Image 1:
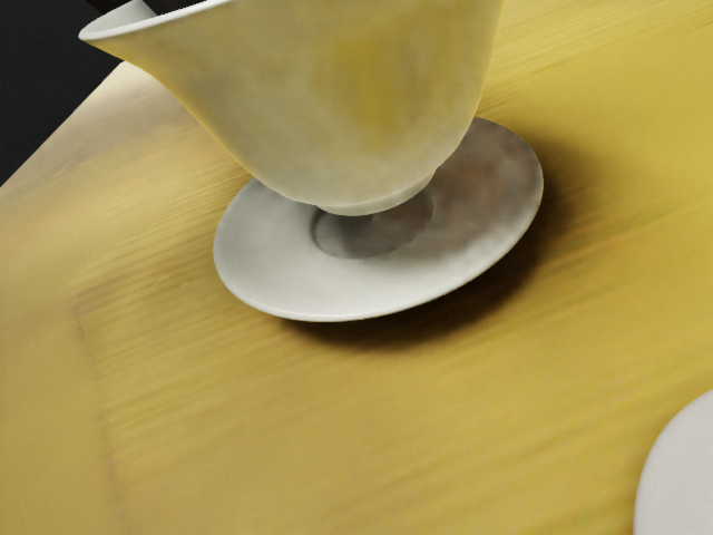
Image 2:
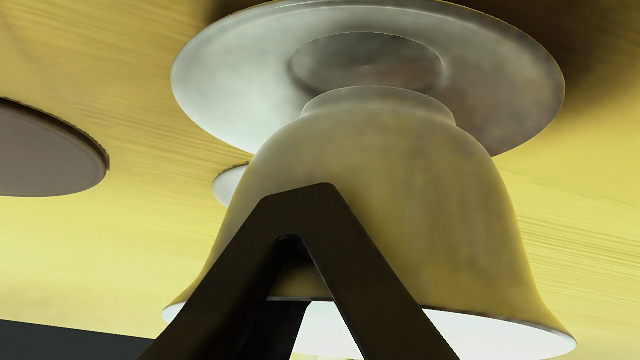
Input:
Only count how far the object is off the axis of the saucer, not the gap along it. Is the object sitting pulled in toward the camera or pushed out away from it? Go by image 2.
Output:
Pushed out away from the camera, 0.7 mm.
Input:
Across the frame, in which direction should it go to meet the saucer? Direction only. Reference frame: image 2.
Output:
left
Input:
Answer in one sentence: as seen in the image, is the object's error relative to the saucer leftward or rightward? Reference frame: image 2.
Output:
Its error is rightward.
